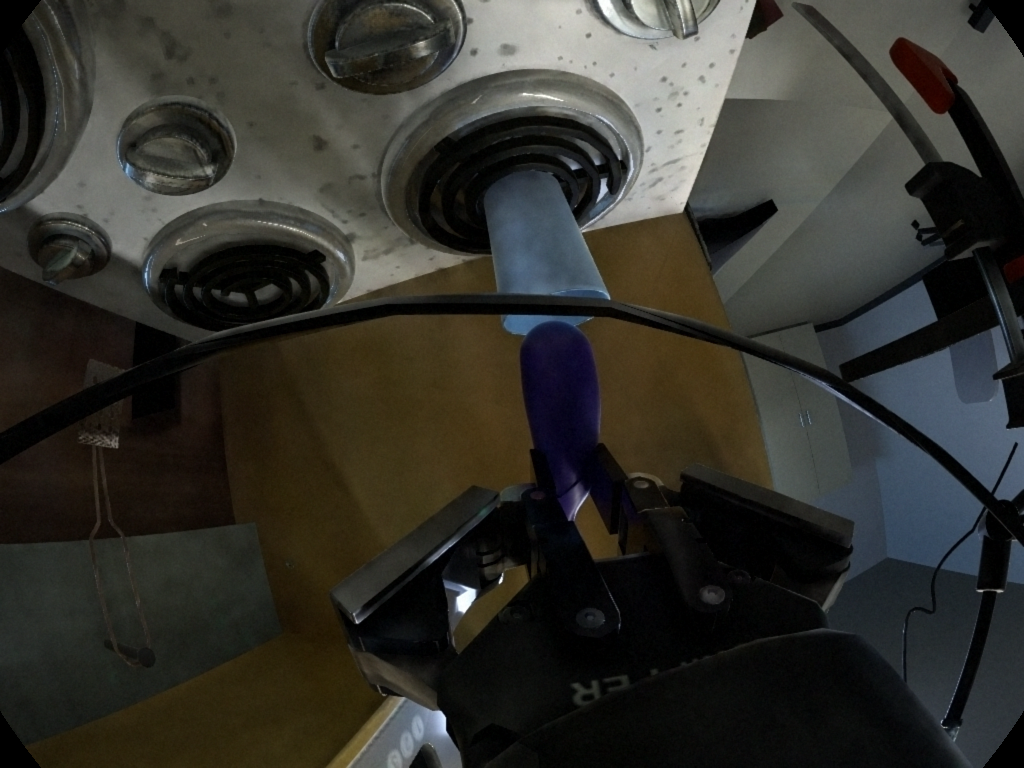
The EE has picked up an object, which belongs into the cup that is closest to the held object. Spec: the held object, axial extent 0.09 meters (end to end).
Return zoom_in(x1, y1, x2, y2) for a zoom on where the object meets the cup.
zoom_in(310, 240, 650, 580)
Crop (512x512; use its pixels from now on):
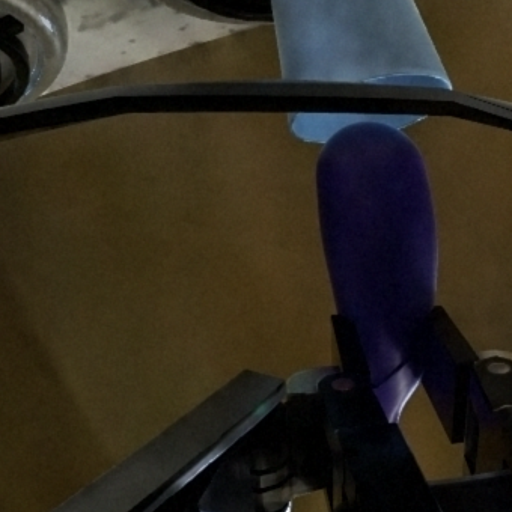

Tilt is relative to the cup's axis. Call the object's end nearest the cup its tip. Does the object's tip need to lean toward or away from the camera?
It needs to lean away from the camera.

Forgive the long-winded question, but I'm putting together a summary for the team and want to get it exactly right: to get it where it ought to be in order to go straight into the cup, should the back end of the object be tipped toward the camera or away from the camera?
Toward

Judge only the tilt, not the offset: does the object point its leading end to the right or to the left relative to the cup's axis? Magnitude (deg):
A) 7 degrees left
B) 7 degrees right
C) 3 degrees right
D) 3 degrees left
B

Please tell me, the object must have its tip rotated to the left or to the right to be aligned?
To the left.

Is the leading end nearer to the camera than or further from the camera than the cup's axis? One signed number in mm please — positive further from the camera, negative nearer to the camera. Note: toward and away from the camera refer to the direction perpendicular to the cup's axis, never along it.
-8.0

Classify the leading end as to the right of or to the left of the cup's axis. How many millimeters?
3.3 mm left

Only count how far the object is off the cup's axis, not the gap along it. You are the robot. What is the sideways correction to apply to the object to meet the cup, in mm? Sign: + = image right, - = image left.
+3.3 mm

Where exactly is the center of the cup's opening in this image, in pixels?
(371, 111)

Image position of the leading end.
(362, 121)

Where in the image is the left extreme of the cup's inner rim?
(294, 132)

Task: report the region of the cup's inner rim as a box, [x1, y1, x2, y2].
[293, 75, 449, 141]

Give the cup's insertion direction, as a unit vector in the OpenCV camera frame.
[-0.22, -0.95, 0.20]

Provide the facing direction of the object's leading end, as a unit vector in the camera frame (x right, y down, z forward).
[-0.12, -0.99, 0.03]

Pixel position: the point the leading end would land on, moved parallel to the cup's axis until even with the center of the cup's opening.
(358, 105)

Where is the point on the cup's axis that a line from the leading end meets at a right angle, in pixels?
(376, 127)

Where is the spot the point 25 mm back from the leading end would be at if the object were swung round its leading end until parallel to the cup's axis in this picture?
(385, 208)
